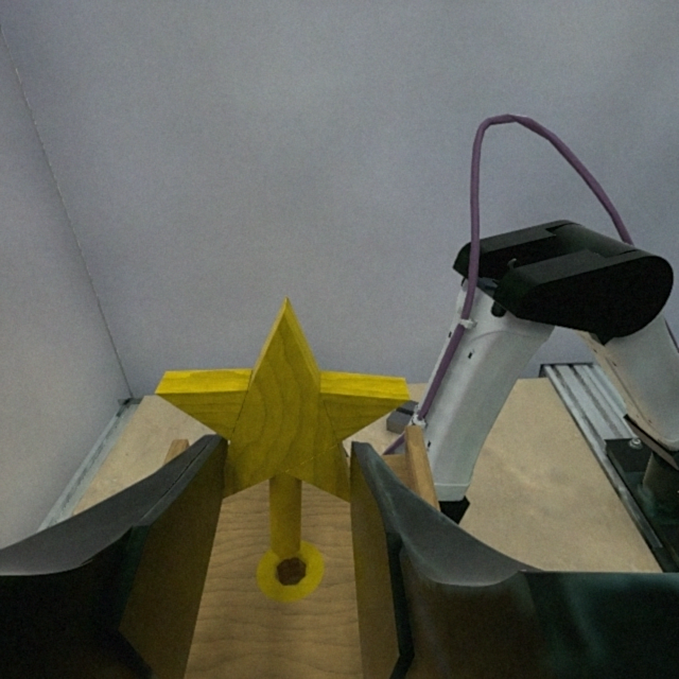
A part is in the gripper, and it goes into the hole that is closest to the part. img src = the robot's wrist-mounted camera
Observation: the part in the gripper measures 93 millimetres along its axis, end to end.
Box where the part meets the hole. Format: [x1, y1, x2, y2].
[220, 450, 350, 580]
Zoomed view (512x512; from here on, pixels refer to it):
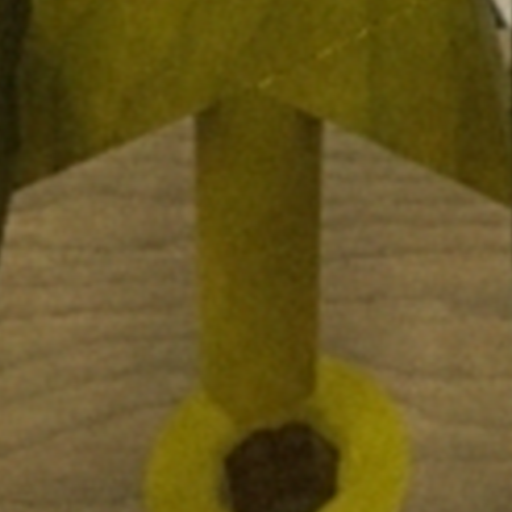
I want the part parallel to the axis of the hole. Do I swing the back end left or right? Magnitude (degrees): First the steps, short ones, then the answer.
Bottom at [260, 391]
30 mm back along its center line: [259, 140]
If it were straight, that would be at [211, 149]
The difference has a component of 48.8 px right
At about 12.77 px/mm, that's 48.8 / 12.77 = 3.8 mm
Its back end leans asin(3.8 / 30) = 7° that way, so its bottom points left
Final answer: left, 7°
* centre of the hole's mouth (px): [277, 468]
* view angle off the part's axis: 38°
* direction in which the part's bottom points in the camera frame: [-0.05, 0.88, 0.48]
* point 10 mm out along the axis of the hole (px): [263, 398]
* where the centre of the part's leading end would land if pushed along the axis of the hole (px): [276, 470]
